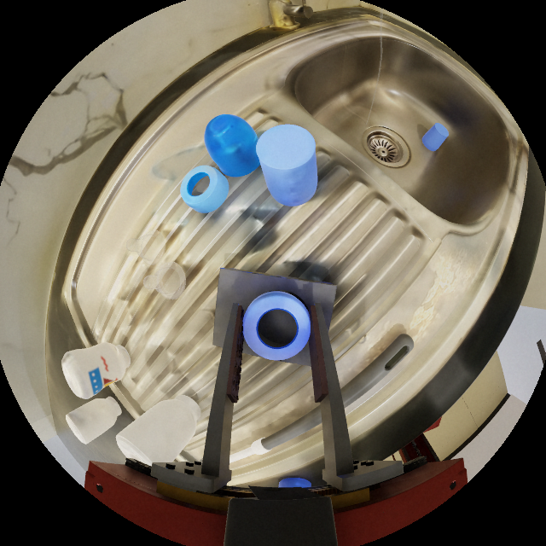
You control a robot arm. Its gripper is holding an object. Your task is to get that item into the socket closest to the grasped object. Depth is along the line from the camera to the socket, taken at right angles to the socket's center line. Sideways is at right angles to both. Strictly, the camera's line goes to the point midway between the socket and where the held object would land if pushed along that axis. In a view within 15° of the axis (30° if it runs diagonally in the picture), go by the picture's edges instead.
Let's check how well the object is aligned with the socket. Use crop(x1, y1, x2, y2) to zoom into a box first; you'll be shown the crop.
crop(240, 240, 360, 360)
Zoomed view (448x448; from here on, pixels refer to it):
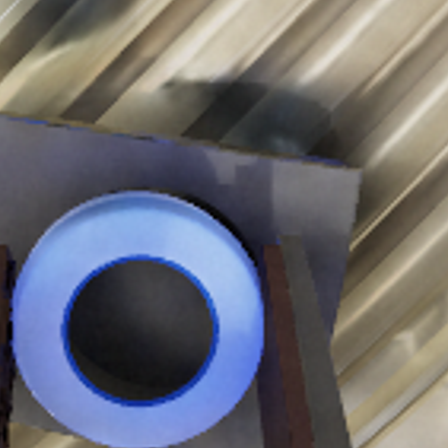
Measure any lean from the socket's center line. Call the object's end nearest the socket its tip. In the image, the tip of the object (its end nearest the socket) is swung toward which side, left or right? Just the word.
left
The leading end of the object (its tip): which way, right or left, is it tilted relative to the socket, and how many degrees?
Left, 6.4°
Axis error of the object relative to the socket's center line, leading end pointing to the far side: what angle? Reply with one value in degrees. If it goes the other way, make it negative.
9.7
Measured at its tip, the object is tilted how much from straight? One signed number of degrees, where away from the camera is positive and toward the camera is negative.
+9.7°
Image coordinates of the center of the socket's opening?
(148, 301)
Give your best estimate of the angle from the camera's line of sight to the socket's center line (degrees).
16.2°
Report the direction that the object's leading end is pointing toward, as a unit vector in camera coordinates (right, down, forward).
[-0.01, 0.09, 1.00]
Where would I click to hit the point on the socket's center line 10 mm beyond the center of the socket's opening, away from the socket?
(140, 315)
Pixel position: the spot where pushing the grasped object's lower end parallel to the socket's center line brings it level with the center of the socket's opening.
(142, 301)
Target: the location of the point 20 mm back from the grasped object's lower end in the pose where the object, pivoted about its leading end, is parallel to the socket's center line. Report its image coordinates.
(117, 342)
